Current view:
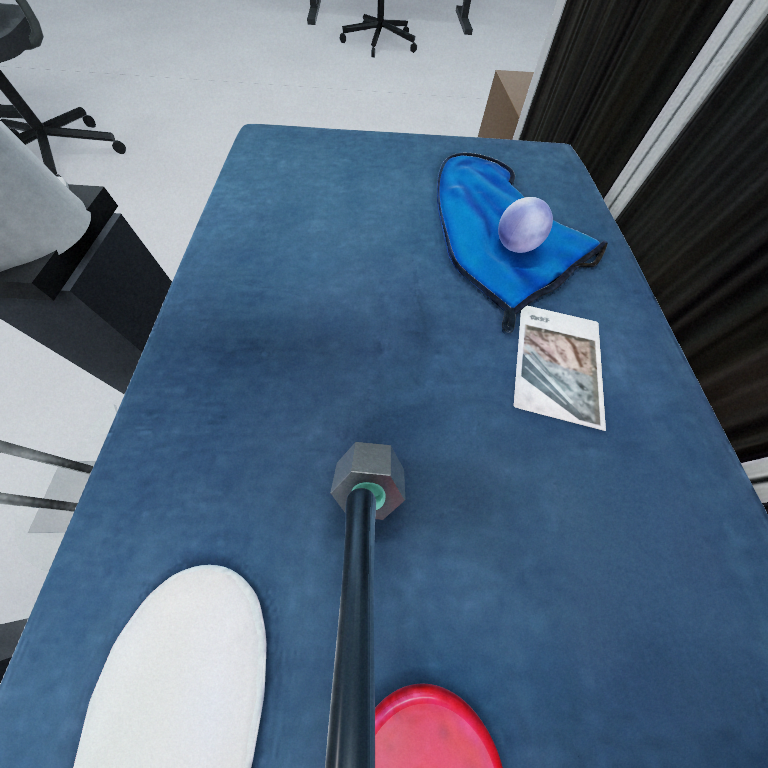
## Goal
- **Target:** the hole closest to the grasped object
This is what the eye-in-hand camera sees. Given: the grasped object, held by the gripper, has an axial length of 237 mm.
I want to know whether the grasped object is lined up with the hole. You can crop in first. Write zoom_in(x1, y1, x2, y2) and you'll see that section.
zoom_in(250, 440, 470, 660)
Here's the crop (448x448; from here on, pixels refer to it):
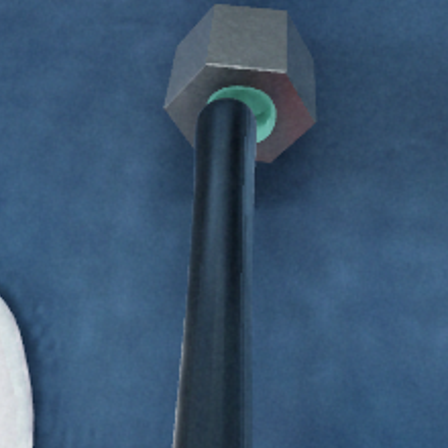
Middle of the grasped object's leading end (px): (226, 119)
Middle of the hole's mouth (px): (240, 116)
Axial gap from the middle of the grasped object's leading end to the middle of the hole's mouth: 6 mm
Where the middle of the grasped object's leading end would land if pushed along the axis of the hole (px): (228, 104)
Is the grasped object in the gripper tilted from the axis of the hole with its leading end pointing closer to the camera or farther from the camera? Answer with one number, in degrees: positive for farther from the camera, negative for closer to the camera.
2
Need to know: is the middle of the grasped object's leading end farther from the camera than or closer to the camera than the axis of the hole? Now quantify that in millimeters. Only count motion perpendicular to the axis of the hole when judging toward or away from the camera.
6 mm closer
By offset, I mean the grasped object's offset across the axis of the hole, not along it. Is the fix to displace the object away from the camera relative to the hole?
Yes
